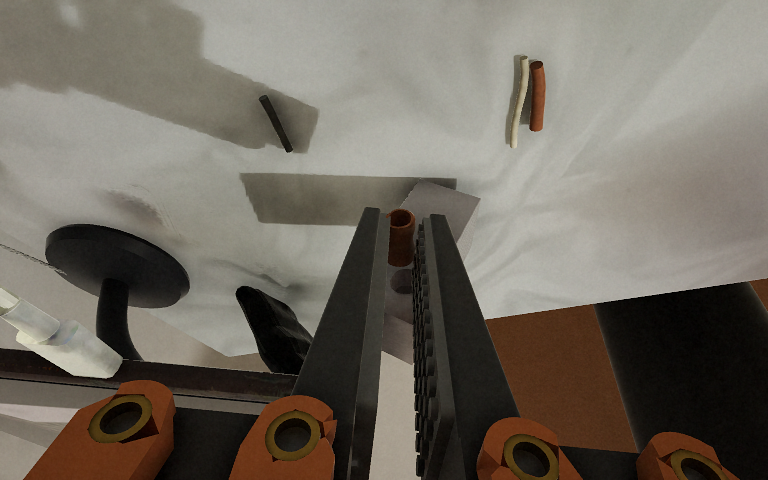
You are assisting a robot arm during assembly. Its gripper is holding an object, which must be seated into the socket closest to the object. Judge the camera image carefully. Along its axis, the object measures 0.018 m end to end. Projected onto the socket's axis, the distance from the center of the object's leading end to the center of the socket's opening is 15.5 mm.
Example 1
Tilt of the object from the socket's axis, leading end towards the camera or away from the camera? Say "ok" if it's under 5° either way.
ok
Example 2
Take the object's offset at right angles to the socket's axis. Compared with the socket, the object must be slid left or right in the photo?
Right
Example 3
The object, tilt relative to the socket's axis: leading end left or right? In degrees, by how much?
0°
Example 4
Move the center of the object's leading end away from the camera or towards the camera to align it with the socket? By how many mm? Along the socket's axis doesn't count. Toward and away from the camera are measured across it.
Away, 1.8 mm
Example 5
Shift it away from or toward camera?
Away
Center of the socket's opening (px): (406,281)
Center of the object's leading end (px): (400,258)
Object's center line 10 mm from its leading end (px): (400,236)
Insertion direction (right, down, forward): [0.05, 0.64, 0.77]
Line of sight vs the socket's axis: 33°
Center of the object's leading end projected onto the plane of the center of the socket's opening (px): (401,285)
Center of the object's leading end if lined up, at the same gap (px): (406,253)
